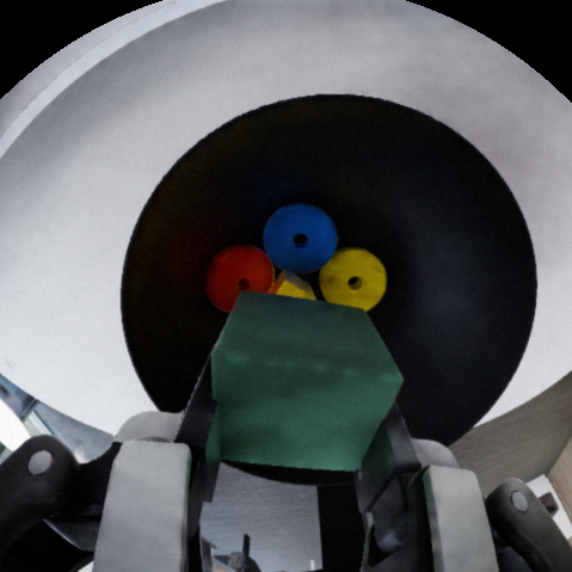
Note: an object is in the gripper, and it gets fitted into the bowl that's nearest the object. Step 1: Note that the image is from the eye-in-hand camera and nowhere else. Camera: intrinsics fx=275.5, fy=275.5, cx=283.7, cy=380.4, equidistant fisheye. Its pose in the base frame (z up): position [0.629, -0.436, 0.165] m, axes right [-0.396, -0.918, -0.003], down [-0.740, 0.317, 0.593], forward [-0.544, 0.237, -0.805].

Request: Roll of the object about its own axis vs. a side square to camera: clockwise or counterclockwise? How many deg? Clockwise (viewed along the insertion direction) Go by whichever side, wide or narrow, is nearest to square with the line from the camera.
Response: clockwise, 12°
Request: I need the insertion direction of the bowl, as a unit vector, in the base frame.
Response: [0.00, 0.00, -1.00]
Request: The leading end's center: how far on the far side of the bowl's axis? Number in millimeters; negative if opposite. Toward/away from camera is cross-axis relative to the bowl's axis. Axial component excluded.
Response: -12.8
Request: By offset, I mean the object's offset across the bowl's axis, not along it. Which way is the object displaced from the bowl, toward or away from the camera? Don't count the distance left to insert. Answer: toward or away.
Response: toward
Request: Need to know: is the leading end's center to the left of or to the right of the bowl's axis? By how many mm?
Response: left, 18.4 mm
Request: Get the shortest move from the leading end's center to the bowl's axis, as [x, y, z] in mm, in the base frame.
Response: [-14.6, -17.0, 0.0]
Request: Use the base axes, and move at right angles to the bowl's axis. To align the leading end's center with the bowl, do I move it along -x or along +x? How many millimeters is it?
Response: -x, 14.6 mm
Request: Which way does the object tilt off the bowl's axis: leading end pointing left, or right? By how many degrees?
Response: right, 1°
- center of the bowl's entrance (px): (355, 352)
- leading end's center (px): (295, 343)
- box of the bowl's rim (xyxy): [124, 101, 534, 484]
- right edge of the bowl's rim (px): (533, 309)
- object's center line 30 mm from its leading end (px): (298, 408)
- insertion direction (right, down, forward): [0.00, -0.59, 0.81]
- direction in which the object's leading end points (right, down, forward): [0.02, -0.60, 0.80]
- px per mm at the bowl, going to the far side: 2.4
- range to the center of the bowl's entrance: 9.8 cm
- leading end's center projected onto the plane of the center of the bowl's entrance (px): (295, 334)
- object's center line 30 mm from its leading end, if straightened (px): (300, 407)
